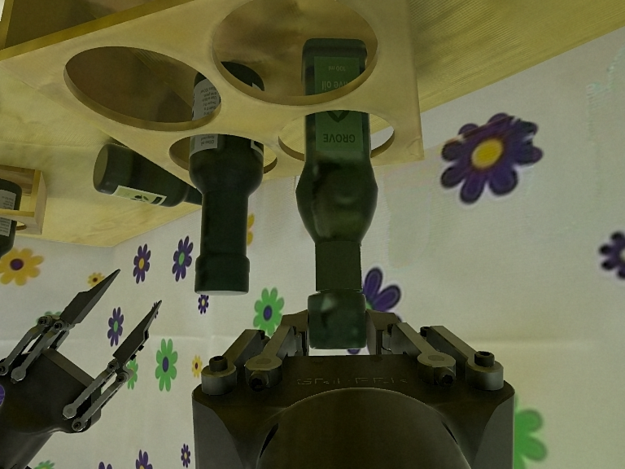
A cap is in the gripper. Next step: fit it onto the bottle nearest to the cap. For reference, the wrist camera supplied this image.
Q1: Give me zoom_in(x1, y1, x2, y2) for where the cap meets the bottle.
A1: zoom_in(280, 260, 380, 360)
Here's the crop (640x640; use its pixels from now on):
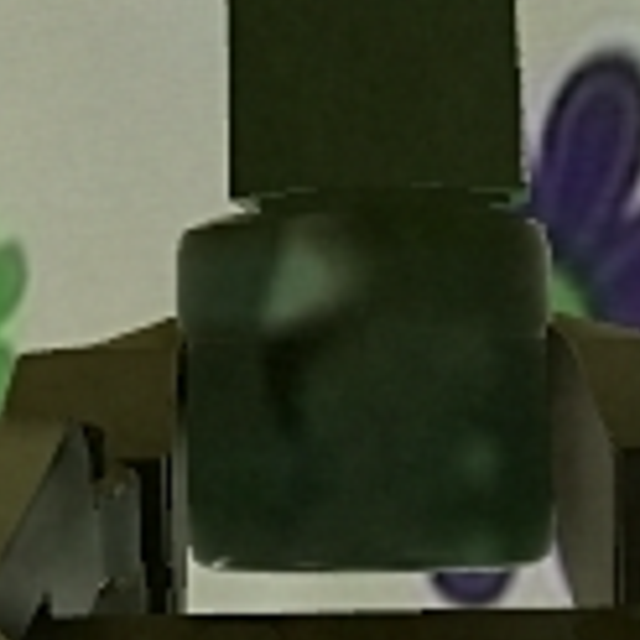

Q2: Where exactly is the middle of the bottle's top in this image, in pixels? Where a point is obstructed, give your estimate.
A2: [381, 201]

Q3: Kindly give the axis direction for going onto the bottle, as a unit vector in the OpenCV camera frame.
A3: [-0.01, -0.97, 0.24]

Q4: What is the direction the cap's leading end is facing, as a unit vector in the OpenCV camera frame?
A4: [-0.02, -0.97, 0.23]

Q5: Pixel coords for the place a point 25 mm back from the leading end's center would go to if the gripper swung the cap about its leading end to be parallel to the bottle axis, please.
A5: [369, 520]

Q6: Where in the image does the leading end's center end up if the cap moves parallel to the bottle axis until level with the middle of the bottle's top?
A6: [360, 204]
